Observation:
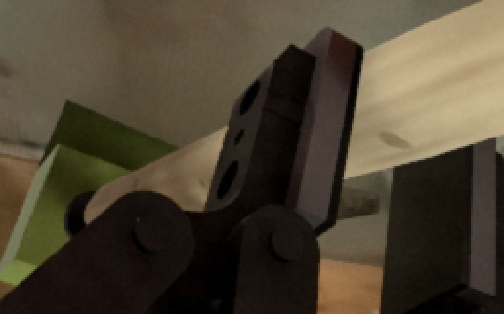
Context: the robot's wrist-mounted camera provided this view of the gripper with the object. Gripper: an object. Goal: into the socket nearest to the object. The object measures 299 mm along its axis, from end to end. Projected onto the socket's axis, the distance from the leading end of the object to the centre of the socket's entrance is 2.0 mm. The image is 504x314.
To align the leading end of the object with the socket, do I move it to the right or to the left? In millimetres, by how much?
left, 1.3 mm
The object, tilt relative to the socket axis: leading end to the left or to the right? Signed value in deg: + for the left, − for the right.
0
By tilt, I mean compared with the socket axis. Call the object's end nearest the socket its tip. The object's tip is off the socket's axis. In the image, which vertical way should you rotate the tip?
Down
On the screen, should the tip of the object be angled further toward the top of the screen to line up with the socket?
No
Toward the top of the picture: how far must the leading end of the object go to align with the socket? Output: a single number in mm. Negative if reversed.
-1.8
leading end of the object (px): [106, 216]
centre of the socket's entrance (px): [100, 222]
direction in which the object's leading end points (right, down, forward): [-0.47, 0.26, 0.84]
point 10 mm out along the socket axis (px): [108, 216]
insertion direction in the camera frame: [-0.48, 0.37, 0.80]
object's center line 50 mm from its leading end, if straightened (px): [150, 181]
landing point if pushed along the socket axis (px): [105, 217]
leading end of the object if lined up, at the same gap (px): [102, 221]
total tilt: 7°
